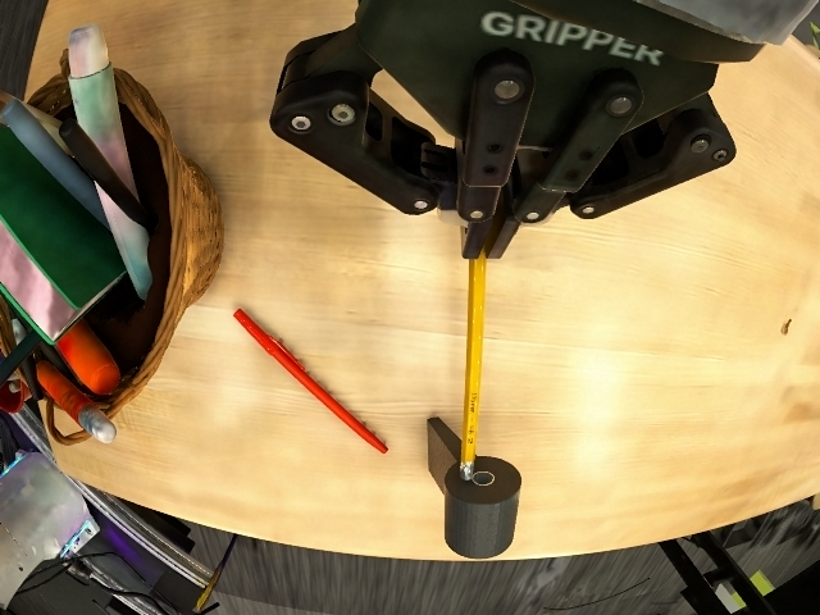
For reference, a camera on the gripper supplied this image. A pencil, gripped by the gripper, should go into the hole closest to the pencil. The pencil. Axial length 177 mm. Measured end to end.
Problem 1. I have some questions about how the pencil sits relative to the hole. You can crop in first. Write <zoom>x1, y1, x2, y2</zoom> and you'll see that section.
<zoom>400, 390, 530, 520</zoom>
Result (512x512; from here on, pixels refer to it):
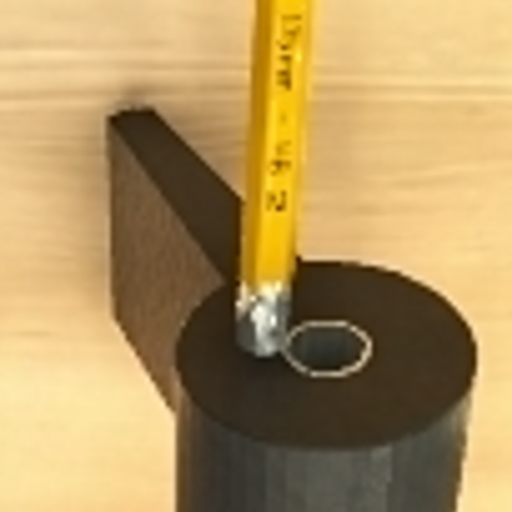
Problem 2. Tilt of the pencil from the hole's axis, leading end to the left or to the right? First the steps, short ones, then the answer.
Leading end at [262, 337]
50 mm back along its center line: [281, 61]
If it were straight, that would be at [269, 49]
The difference has a component of 13.2 px to the right
At about 7.51 px/mm, that's 13.2 / 7.51 = 1.8 mm
Its tail end leans asin(1.8 / 50) = 2° that way, so its leading end points to the left
=> Left
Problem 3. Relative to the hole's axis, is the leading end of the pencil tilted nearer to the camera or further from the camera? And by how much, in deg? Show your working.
Leading end at [262, 337]
50 mm back along its center line: [281, 61]
If it were straight, that would be at [269, 49]
The difference has a component of 11.6 px nearer to the camera
At about 3.61 px/mm, that's 11.6 / 3.61 = 3.2 mm
Its tail end leans asin(3.2 / 50) = 4° that way, so its leading end points further from the camera
=> Further, 4°
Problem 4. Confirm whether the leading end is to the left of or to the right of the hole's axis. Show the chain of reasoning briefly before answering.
Leading end at [262, 337], hole at [326, 347]
Gap along the axis ≈ 1.8 mm
Pushed straight in, it lands at [261, 346]
Its miss has a component of 64.9 px to the left
Scale that way ≈ 6.68 px/mm
Offset = 64.9 / 6.68 = 9.7 mm
=> Left
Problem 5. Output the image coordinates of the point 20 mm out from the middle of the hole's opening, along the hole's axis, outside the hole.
[332, 241]
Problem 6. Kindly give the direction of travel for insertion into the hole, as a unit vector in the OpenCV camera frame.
[0.05, 0.97, 0.25]
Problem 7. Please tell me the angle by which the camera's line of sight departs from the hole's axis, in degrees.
50°
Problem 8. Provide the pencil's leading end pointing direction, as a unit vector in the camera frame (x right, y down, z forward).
[0.02, 0.95, 0.32]
